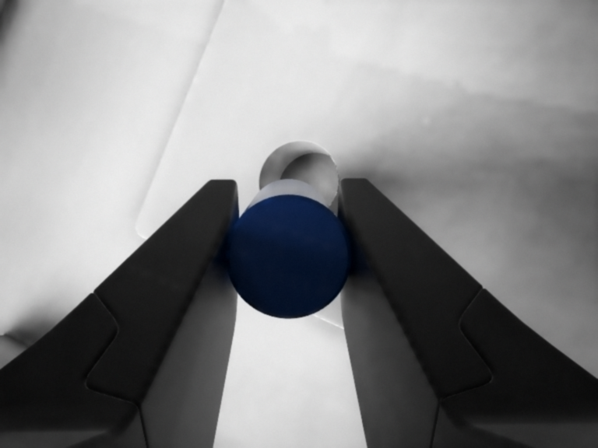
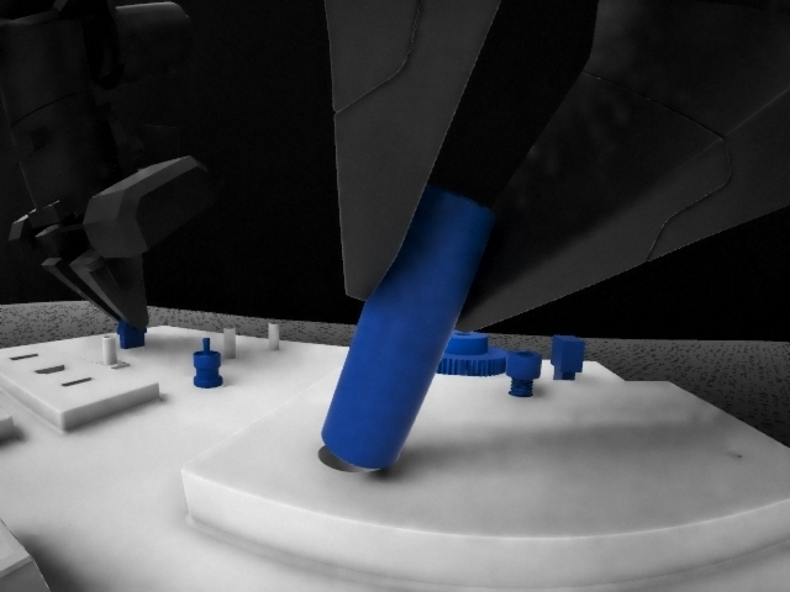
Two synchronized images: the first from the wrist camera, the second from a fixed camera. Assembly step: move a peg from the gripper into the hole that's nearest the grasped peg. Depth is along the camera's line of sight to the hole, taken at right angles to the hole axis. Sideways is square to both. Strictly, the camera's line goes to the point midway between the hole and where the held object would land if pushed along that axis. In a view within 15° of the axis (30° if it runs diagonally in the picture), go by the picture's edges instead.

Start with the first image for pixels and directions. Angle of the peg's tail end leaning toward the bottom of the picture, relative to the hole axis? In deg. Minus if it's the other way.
4
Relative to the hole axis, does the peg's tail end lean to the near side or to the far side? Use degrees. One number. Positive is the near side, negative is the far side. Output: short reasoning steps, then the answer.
Leading end at (288, 219)
30 mm back along its center line: (288, 238)
If it were straight, that would be at (236, 203)
The difference has a component of 58.6 px to the near side
At about 6.14 px/mm, that's 58.6 / 6.14 = 9.5 mm
Its tail end leans asin(9.5 / 30) = 18° that way, so its leading end points to the far side
=> 18
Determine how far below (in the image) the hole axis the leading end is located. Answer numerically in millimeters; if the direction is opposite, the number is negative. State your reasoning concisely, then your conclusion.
Leading end at (288, 219), hole at (298, 181)
Gap along the axis ≈ 6.4 mm
Pushed straight in, it lands at (297, 221)
Its miss has a component of 37.9 px toward the bottom of the picture
Scale that way ≈ 4.84 px/mm
Offset = 37.9 / 4.84 = 7.8 mm
=> 7.8
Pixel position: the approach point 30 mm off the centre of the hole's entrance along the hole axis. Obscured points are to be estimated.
(251, 157)
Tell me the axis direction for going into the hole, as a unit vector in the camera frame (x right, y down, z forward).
[0.26, 0.07, 0.96]
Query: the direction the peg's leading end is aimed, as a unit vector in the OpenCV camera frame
[-0.02, -0.11, 0.99]
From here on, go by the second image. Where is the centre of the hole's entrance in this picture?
(356, 453)
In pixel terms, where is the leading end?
(359, 444)
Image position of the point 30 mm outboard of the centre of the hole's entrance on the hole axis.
(359, 321)
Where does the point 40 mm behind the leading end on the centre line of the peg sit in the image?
(434, 249)
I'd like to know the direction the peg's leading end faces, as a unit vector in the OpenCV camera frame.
[-0.34, 0.93, 0.16]
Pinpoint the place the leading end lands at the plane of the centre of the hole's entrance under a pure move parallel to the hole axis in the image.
(359, 471)
